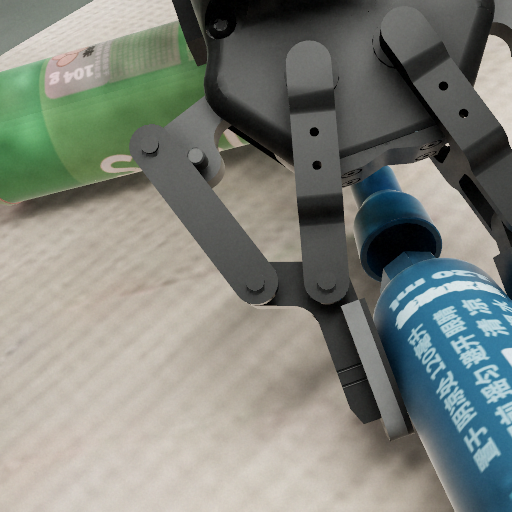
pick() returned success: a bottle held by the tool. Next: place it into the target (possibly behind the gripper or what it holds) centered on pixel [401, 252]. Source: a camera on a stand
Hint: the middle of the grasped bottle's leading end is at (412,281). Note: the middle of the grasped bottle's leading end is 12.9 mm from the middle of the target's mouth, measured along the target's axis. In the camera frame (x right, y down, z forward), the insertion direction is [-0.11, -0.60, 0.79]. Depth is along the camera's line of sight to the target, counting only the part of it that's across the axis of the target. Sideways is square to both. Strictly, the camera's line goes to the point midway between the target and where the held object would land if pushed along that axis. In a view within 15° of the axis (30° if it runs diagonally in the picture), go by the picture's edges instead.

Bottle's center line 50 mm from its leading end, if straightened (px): (459,393)
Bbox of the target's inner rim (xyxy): [366, 223, 436, 280]
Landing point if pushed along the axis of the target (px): (402,257)
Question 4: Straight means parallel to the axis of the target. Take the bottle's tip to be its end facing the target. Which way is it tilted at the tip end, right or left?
left
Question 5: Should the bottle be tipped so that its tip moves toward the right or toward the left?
Its tip should move toward the right.
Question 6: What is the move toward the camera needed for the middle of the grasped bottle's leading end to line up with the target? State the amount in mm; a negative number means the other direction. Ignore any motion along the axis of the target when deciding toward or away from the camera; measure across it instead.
2.3
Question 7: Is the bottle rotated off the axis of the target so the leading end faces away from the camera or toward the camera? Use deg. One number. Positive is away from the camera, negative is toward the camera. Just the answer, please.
13
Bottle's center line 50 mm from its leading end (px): (463,357)
